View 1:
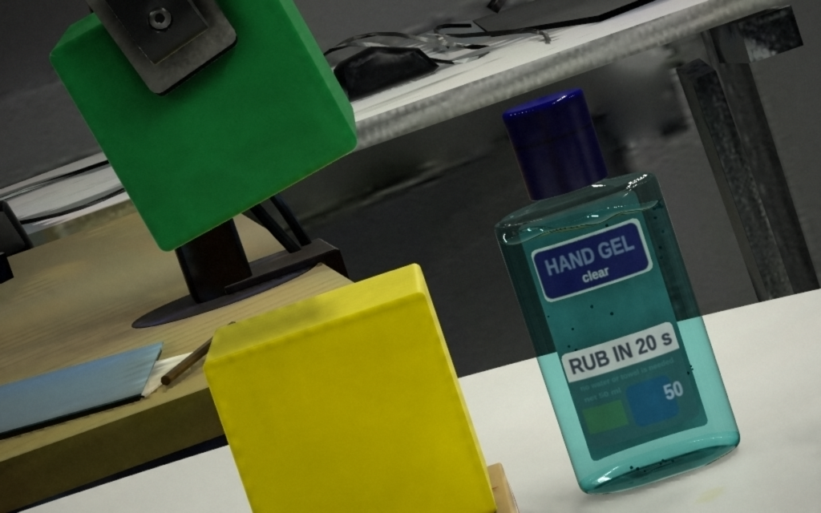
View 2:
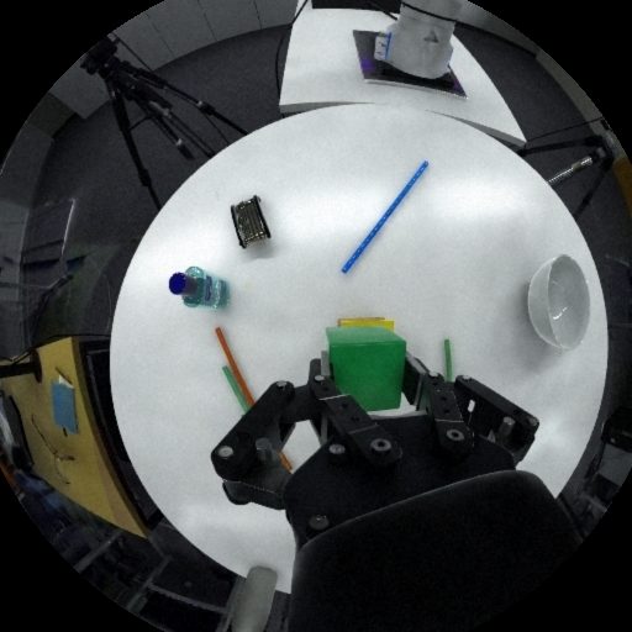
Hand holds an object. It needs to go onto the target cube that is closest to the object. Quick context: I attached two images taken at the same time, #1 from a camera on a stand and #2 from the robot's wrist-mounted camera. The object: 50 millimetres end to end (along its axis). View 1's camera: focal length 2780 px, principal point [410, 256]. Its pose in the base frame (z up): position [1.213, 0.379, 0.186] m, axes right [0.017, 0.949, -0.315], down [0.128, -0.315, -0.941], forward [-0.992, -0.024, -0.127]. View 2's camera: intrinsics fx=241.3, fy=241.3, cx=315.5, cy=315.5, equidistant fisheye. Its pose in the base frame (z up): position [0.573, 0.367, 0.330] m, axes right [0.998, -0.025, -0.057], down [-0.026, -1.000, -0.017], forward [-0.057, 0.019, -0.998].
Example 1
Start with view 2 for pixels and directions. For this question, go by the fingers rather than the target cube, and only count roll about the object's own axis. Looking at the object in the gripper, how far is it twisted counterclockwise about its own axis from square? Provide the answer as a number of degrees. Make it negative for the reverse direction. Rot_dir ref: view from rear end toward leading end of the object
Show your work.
Across its leading end, its midline runs from [325, 355] to [383, 353]
Square in the fingers, that would run from [325, 355] to [383, 354]
So it's rolled about 1° counterclockwise
So: +1
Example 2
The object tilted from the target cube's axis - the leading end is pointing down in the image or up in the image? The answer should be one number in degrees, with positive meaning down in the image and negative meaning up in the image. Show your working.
Leading end at [354, 354]
50 mm back along its center line: [368, 379]
If it were straight, that would be at [362, 366]
The difference has a component of 14.1 px down in the image
At about 1.55 px/mm, that's 14.1 / 1.55 = 9.1 mm
Its rear end leans asin(9.1 / 50) = 10° that way, so its leading end points up in the image
So: -10
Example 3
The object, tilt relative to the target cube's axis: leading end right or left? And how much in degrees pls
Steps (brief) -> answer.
Leading end at [354, 354]
50 mm back along its center line: [368, 379]
If it were straight, that would be at [362, 366]
The difference has a component of 6.3 px right
At about 1.58 px/mm, that's 6.3 / 1.58 = 4.0 mm
Its rear end leans asin(4.0 / 50) = 5° that way, so its leading end points left
So: 5° left
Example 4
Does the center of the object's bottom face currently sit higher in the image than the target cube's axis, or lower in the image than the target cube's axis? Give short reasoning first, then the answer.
Leading end at [354, 354], target cube at [369, 347]
Gap along the axis ≈ 28.6 mm
Pushed straight on, it lands at [351, 350]
Its miss has a component of 3.1 px down in the image
Scale that way ≈ 1.05 px/mm
Offset = 3.1 / 1.05 = 3.0 mm
So: lower
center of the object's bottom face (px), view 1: [263, 183]
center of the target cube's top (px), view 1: [313, 310]
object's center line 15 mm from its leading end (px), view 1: [230, 125]
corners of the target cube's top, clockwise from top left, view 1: [212, 329], [419, 260], [424, 290], [199, 365]
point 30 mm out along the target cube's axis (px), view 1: [269, 181]
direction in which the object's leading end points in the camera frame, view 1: [0.48, 0.85, 0.19]
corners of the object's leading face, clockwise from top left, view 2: [324, 326], [384, 325], [381, 379], [325, 382]
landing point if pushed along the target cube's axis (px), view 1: [304, 303]
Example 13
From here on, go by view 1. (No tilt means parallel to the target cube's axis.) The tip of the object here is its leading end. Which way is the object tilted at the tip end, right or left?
Right
